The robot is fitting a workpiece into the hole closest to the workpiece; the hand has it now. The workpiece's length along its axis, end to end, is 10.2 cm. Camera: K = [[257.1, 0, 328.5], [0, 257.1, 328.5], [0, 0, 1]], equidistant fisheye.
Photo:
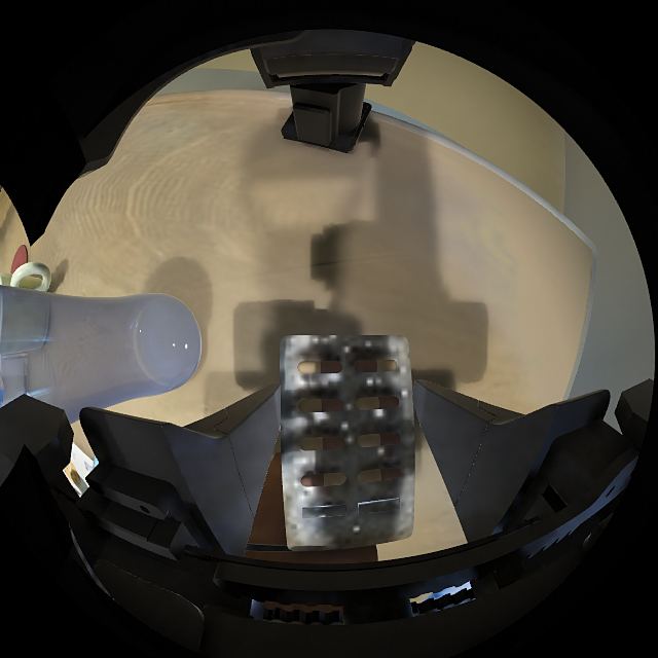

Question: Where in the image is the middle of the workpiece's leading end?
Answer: (352, 547)
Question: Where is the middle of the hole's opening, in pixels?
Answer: (272, 549)
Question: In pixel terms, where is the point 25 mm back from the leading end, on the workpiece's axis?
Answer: (351, 503)
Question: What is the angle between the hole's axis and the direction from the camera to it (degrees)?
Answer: 40
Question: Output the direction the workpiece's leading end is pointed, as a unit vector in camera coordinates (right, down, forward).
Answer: [0.03, 0.96, -0.27]
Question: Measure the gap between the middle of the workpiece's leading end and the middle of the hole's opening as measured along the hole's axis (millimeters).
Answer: 2.1
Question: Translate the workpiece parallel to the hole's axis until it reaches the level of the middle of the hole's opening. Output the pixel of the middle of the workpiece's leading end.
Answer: (352, 549)
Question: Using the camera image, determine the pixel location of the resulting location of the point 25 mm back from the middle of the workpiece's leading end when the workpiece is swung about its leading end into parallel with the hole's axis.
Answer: (352, 512)
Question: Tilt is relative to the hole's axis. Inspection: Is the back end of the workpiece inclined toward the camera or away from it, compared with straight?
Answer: The back end is inclined 18° away from the camera.
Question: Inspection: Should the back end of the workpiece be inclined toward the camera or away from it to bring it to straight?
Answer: The back end should be inclined 18° toward the camera.
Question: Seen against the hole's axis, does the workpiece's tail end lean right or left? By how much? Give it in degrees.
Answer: 3° right
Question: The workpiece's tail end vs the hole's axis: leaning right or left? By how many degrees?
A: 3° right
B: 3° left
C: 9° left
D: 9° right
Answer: A
